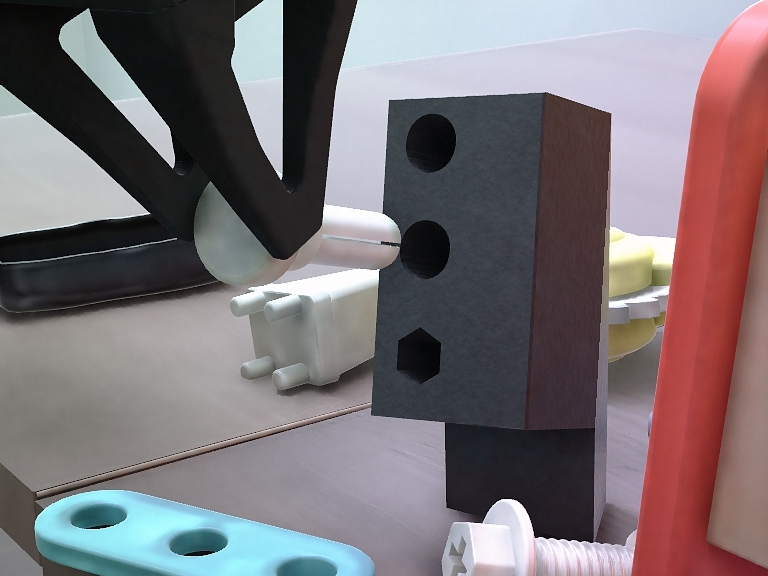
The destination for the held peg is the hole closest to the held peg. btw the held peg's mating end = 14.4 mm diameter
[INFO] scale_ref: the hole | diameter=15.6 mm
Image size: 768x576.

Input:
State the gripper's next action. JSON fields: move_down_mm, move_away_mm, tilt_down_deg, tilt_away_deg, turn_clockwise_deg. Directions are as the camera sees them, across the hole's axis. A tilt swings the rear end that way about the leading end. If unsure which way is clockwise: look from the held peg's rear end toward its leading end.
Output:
{"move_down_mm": 0.4, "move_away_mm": -0.1, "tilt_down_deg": -1, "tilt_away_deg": 0, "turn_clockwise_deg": 0}
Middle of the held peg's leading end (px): (381, 242)
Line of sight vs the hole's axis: 34 degrees
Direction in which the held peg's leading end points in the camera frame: [0.58, 0.05, 0.81]
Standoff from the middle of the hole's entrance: 19.6 mm
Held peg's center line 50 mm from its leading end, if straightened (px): (253, 223)
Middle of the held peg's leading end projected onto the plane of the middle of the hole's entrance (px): (424, 248)
